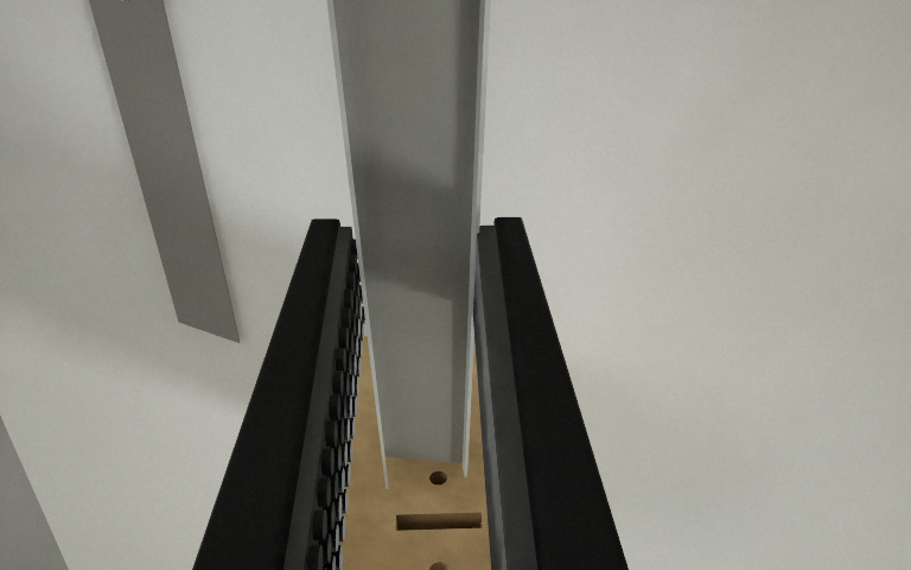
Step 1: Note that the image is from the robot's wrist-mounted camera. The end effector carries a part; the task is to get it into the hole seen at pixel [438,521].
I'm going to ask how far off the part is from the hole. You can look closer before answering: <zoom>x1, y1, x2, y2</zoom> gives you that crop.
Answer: <zoom>250, 140, 650, 540</zoom>
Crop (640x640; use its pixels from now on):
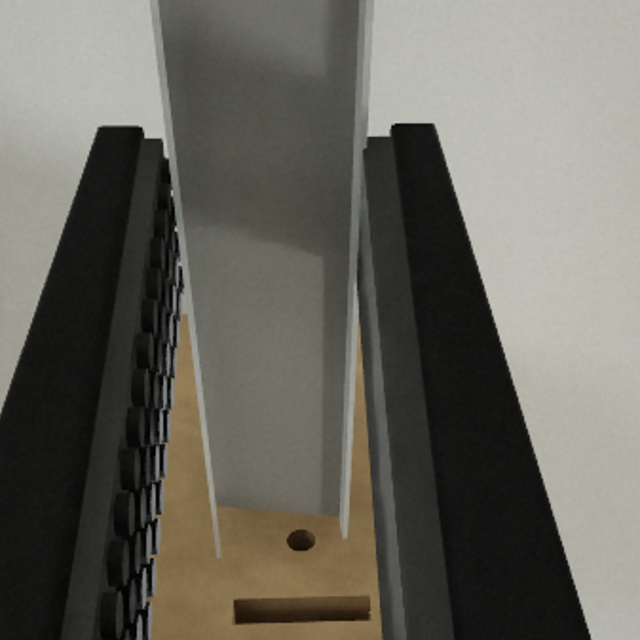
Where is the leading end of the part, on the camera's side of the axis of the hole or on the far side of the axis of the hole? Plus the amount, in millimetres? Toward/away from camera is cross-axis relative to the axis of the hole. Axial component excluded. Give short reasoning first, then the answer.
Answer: Leading end at (280, 536), hole at (301, 609)
Gap along the axis ≈ 7.8 mm
Pushed straight in, it lands at (282, 572)
Its miss has a component of 38.0 px away from the camera
Scale that way ≈ 5.38 px/mm
Offset = 38.0 / 5.38 = 7.1 mm
Final answer: far side, 7.1 mm
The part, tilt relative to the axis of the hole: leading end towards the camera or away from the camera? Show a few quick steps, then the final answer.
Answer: If it were straight, the part would be seen about 43° from end-on
It's seen about 29° from end-on
Its tail end leans 43 - 29 = 14° towards the camera, so its leading end points away from the camera
Final answer: away
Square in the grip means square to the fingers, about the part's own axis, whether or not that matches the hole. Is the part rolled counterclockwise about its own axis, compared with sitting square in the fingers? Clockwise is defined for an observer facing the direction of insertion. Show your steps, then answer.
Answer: Across its leading end, its midline runs from (215, 546) to (345, 527)
Square in the fingers, that would run from (215, 538) to (346, 535)
So it's rolled about 8° counterclockwise
Final answer: yes
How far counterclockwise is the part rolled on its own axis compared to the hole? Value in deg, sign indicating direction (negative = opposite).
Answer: 8
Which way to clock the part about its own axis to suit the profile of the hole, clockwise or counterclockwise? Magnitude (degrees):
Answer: clockwise, 8 deg
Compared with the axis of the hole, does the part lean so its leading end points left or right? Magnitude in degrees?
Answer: 0 deg
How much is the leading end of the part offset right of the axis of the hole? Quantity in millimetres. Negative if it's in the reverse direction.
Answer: -2.7
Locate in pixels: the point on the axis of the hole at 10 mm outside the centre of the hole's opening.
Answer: (300, 562)
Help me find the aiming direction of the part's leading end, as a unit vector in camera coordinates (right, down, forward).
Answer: [-0.01, 0.69, 0.72]
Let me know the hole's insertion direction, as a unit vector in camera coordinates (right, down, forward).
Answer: [0.01, 0.84, 0.54]
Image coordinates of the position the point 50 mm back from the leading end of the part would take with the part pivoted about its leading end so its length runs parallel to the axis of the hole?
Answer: (268, 256)
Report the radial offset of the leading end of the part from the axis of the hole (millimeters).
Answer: 7.6 mm
